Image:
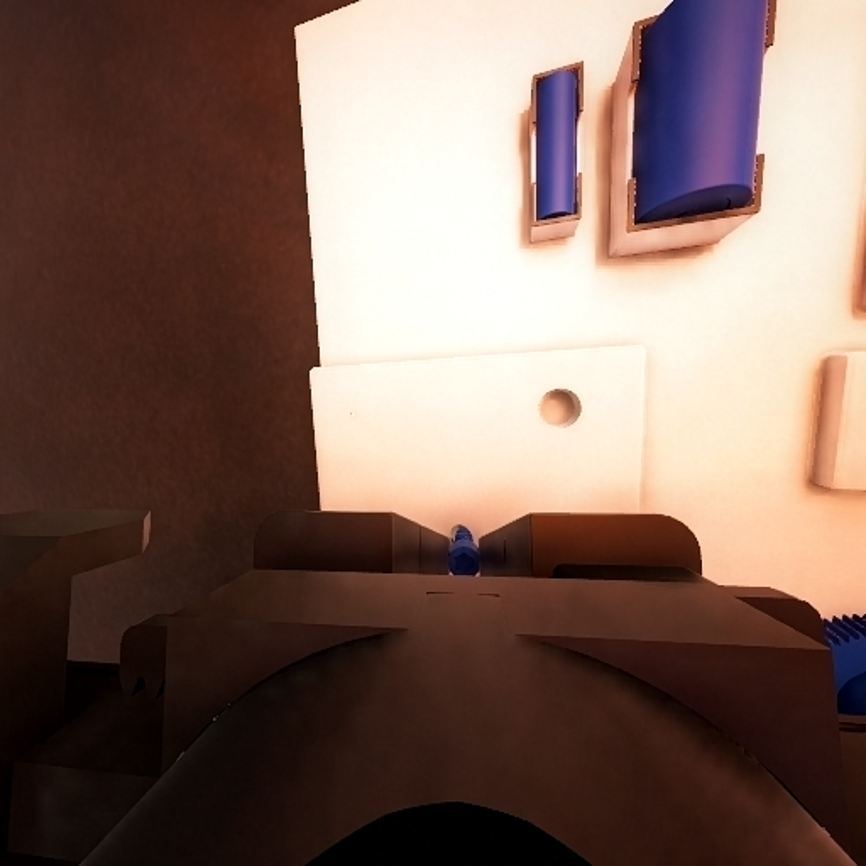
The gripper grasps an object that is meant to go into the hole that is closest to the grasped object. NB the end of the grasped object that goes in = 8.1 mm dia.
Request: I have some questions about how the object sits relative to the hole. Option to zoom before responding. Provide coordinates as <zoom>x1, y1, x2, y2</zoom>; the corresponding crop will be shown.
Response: <zoom>400, 460, 570, 630</zoom>
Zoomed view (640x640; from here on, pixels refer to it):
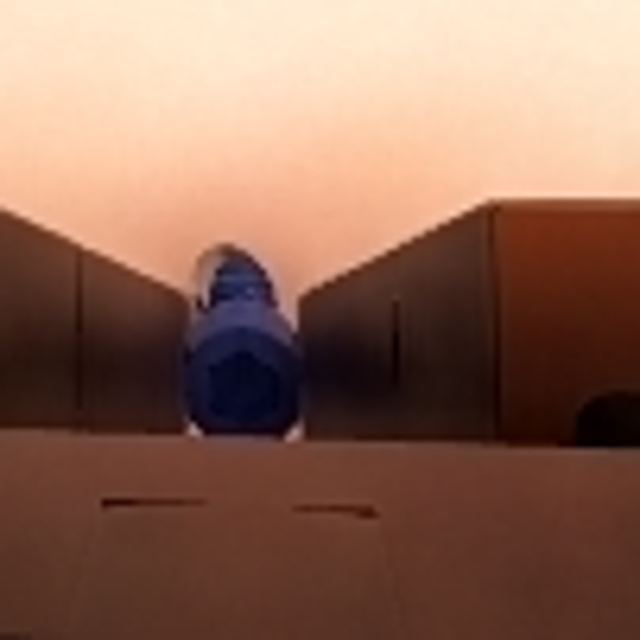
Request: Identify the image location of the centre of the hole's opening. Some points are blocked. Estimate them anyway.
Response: [228, 280]
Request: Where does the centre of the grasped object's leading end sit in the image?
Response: [242, 290]
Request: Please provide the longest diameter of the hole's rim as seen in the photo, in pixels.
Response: 73
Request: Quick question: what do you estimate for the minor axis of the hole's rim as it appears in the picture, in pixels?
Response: 65
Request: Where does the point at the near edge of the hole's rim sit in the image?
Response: [238, 248]
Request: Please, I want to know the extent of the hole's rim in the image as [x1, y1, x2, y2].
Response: [193, 246, 262, 315]
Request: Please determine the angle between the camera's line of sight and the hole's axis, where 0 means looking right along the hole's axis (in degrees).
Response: 27
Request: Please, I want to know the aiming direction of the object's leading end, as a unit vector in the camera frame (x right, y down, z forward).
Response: [0.10, 0.00, 1.00]
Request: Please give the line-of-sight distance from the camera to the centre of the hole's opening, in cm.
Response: 15.2 cm
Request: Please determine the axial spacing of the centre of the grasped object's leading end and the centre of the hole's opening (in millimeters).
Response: 2.1
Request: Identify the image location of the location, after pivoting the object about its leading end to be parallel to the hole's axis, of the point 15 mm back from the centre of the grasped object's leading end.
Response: [223, 351]
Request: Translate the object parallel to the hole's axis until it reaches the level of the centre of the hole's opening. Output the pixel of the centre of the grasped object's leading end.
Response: [244, 283]
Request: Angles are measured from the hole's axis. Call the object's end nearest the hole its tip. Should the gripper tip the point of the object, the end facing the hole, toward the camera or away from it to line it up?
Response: Toward the camera
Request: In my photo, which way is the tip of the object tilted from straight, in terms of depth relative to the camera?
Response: Away from the camera
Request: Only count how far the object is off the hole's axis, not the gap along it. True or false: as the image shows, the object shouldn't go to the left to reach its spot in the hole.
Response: False
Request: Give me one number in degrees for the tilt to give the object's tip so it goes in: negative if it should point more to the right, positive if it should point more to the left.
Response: -6°
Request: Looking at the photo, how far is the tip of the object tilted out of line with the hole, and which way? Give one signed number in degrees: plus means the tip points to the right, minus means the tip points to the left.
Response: -6°
